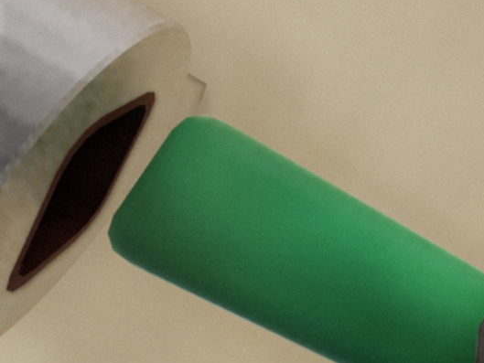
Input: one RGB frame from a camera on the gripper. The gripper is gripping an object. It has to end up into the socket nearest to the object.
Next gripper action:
Twist the object 32.2 deg counterclockwise, as seen from its back end. Move the object 6 mm down in the image. Then slide it straight in.
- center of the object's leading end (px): [145, 172]
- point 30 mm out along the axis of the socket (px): [276, 282]
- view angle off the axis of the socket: 76.9 deg
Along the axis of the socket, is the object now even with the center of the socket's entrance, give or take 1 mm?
no
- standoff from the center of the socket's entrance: 5 mm
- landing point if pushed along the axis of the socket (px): [109, 153]
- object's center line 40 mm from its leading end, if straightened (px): [376, 294]
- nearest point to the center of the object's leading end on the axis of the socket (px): [123, 205]
